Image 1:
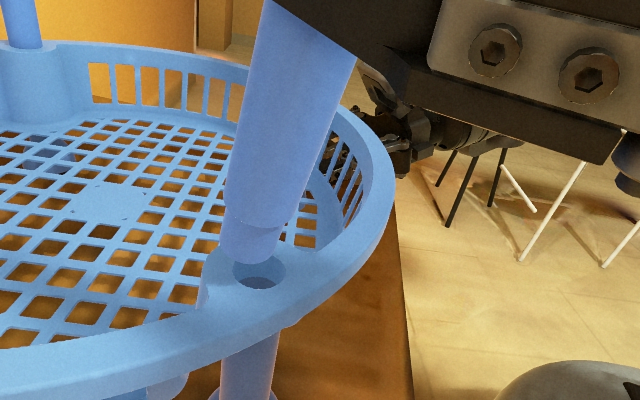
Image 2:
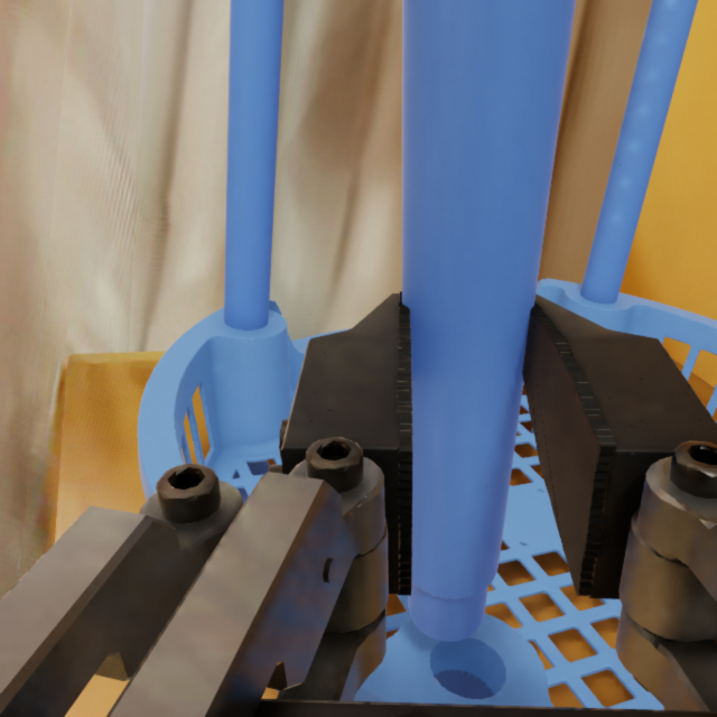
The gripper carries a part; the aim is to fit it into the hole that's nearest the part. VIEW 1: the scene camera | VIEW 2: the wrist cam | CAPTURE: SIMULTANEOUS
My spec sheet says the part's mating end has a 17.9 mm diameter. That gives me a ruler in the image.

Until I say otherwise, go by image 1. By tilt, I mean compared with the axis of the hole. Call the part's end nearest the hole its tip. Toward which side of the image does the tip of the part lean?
Left
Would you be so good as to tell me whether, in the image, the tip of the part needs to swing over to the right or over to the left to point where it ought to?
It needs to swing 8° over to the right.
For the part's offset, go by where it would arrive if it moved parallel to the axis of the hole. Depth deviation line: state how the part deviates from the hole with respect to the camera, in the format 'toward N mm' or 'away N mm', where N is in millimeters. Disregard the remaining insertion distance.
toward 6 mm
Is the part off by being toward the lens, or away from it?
Toward the lens, 6 mm.
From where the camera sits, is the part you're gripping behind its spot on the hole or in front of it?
In front
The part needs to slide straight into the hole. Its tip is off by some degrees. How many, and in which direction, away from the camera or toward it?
13 degrees, away from the camera.
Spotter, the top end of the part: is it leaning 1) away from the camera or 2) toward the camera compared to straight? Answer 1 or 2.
2
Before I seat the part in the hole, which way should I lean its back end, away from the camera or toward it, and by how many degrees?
Away from the camera, by 13 degrees.
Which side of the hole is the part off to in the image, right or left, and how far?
Left, 5 mm
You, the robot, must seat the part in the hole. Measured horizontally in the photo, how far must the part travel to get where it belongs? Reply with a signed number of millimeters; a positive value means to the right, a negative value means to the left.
+5 mm
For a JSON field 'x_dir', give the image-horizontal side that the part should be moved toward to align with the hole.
right
